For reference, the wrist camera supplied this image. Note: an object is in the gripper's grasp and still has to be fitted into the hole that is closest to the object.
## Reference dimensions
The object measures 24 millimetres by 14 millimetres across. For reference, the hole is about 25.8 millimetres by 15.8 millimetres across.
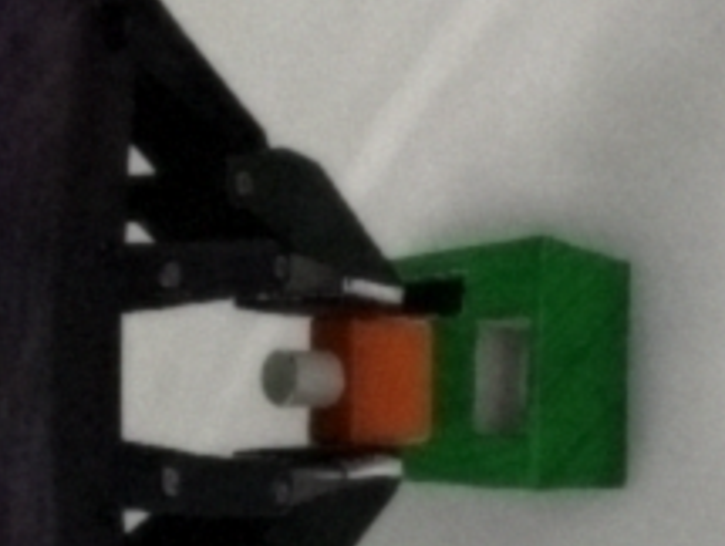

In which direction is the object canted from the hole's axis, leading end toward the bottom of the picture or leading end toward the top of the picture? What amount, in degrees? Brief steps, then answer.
Leading end at [411, 380]
30 mm back along its center line: [302, 378]
If it were straight, that would be at [290, 367]
The difference has a component of 9.1 px toward the bottom of the picture
At about 5.63 px/mm, that's 9.1 / 5.63 = 1.6 mm
Its rear end leans asin(1.6 / 30) = 3° that way, so its leading end points toward the top of the picture
=> up, 3°
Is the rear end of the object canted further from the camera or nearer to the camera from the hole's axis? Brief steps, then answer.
If it were straight, the object would be seen about 49° from end-on
It's seen about 41° from end-on
Its rear end leans 49 - 41 = 8° nearer to the camera, so its leading end points further from the camera
=> nearer
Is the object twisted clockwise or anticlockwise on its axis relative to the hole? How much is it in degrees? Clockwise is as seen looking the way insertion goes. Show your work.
Across its leading end, its midline runs from [411, 437] to [412, 324]
Matched to the hole, that would run from [412, 437] to [411, 324]
So it's rolled about 1° clockwise
=> clockwise, 1°
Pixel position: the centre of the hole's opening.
[498, 376]
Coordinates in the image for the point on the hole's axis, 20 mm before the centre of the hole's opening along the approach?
[433, 368]
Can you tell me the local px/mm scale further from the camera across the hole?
3.2
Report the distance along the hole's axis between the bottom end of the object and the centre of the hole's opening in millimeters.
26.2 mm
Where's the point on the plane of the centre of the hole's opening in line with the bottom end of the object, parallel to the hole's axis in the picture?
[498, 389]
